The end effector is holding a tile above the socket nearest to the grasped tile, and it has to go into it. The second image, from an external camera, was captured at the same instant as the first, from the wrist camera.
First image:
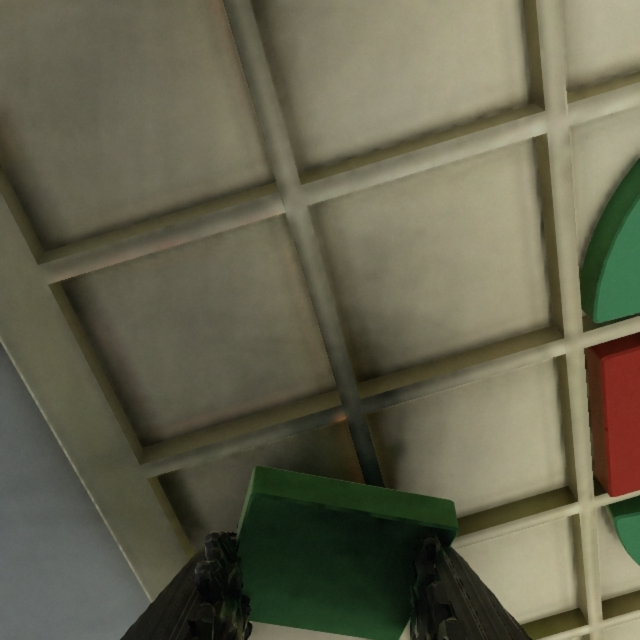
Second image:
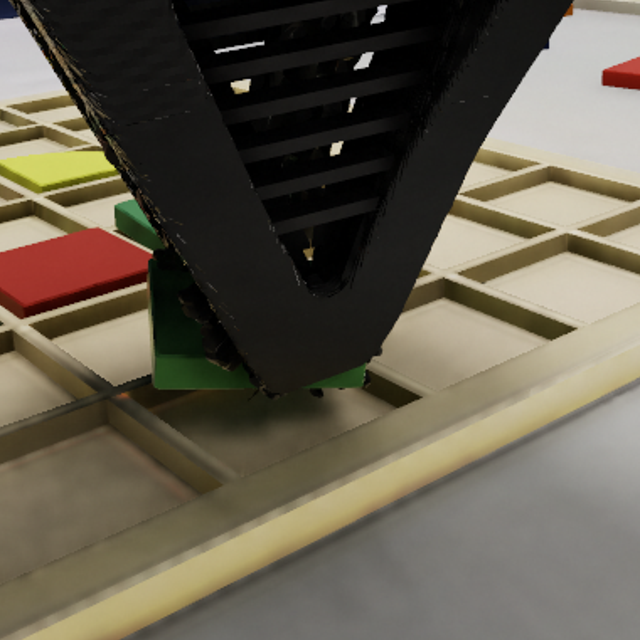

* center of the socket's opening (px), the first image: [275, 520]
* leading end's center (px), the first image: [331, 545]
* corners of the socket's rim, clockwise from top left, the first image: [144, 477], [346, 418], [389, 558], [213, 609]
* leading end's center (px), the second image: [248, 334]
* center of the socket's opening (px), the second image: [271, 395]
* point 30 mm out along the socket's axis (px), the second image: [256, 171]
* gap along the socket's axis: 6 mm
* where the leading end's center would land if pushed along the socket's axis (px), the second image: [251, 372]
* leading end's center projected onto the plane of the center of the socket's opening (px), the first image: [325, 515]
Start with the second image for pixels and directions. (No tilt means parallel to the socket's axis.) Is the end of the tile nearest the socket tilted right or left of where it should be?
left
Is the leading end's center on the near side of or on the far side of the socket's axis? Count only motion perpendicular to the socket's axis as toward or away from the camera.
far side
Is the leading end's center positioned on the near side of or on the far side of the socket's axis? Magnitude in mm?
far side, 7 mm
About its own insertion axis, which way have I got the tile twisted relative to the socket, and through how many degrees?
Clockwise, through 28 degrees.
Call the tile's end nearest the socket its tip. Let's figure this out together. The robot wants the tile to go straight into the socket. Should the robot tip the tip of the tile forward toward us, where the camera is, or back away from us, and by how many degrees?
Forward toward us, 6 degrees.
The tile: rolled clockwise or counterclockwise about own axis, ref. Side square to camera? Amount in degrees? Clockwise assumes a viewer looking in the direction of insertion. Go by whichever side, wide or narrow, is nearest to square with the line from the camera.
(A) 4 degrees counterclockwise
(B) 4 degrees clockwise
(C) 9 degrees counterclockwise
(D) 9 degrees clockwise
C
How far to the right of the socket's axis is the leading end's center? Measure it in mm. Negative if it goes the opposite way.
-2
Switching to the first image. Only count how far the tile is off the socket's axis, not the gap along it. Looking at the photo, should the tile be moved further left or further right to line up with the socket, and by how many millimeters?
Further left, 7 mm
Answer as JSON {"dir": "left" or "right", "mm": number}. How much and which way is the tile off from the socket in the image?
{"dir": "right", "mm": 7}
